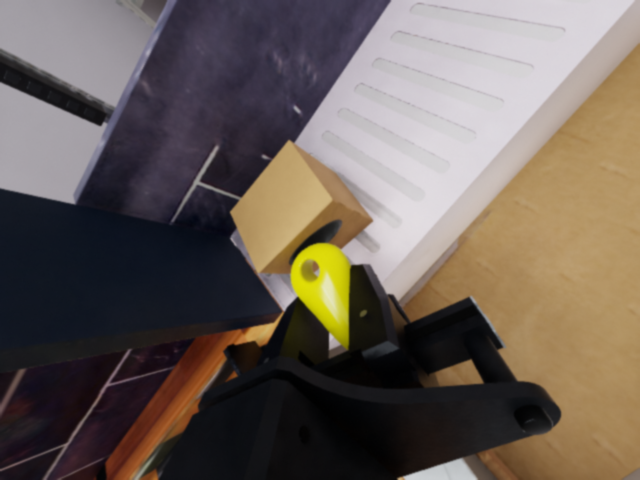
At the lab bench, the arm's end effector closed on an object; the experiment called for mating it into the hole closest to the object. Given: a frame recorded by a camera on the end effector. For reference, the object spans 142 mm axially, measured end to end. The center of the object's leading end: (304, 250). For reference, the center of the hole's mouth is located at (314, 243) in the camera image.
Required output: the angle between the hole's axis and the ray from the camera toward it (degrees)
64°

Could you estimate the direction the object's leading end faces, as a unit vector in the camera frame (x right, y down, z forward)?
[-0.53, -0.81, 0.26]

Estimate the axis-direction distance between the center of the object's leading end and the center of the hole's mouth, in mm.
3.6 mm

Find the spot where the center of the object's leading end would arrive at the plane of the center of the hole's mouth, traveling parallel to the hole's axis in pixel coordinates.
(301, 244)

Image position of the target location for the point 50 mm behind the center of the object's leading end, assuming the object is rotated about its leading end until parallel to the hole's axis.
(359, 344)

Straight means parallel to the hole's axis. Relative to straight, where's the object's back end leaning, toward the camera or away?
It's leaning away from the camera.

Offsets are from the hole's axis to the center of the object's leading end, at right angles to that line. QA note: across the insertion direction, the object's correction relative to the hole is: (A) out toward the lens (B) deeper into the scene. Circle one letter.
B

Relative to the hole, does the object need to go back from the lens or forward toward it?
Back from the lens, 7.4 mm.

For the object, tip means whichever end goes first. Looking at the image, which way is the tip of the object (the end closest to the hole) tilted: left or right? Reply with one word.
left

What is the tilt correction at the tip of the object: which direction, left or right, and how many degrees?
Right, 2°

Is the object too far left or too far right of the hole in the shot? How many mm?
Left, 6.3 mm

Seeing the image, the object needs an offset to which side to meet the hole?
The right
